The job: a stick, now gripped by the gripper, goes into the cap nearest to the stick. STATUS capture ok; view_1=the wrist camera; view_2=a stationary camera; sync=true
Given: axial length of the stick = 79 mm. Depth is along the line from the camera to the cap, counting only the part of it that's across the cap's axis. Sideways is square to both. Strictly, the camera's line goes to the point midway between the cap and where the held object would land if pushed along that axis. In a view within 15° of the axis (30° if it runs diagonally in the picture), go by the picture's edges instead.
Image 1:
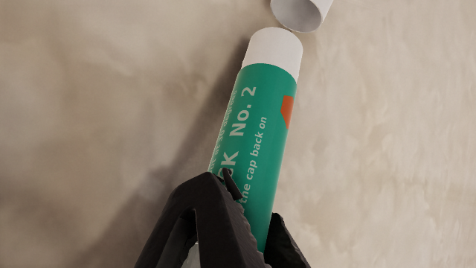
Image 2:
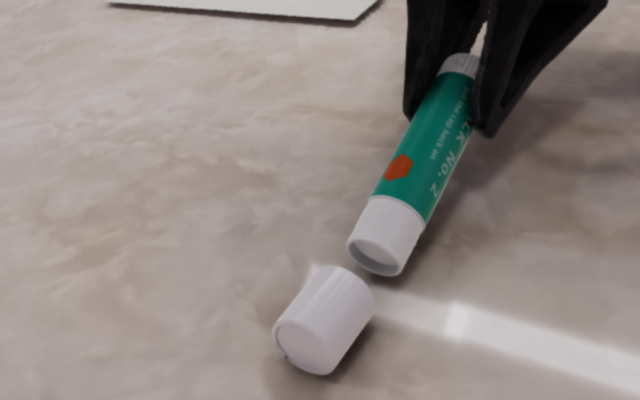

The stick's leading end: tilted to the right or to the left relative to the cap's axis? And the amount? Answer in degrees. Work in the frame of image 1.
left, 10°
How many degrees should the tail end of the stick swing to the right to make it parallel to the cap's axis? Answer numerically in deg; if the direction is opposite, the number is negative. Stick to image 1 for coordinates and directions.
-10
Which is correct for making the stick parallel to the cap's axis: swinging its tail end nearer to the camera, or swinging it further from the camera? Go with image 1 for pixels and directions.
further
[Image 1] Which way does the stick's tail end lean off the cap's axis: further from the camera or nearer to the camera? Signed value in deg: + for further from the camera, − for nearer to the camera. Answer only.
-12
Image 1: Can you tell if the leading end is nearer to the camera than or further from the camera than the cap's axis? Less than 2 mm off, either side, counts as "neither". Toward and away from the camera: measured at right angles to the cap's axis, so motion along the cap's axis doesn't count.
neither
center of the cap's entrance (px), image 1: [295, 13]
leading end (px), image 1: [276, 47]
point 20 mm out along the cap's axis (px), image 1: [272, 58]
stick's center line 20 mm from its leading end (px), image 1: [263, 94]
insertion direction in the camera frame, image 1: [0.44, -0.84, 0.31]
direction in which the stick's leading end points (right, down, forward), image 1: [0.24, -0.84, 0.49]
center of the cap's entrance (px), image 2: [344, 293]
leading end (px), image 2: [373, 258]
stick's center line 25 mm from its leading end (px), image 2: [407, 193]
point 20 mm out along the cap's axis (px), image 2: [378, 248]
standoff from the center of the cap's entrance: 15.7 mm
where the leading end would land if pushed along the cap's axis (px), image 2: [346, 294]
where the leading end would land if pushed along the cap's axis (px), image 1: [294, 12]
